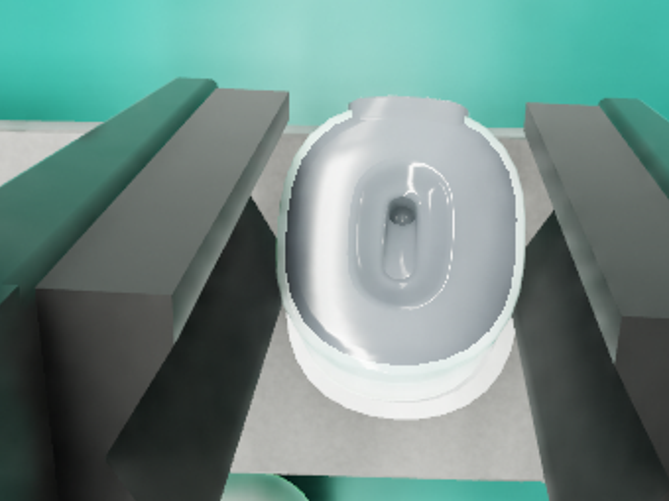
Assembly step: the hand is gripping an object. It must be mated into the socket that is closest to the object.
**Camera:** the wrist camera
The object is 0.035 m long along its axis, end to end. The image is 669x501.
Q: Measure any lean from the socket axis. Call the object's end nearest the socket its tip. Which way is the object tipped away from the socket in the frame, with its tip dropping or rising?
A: dropping

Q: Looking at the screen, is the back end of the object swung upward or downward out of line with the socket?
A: upward

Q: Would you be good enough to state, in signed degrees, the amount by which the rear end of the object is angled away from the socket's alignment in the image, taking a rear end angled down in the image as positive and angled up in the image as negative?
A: -22°

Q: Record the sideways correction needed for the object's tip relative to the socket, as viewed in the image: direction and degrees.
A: Right, 2°

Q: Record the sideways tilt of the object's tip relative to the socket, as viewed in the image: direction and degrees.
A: Left, 2°

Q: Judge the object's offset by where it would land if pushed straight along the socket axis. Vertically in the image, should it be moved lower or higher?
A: Lower
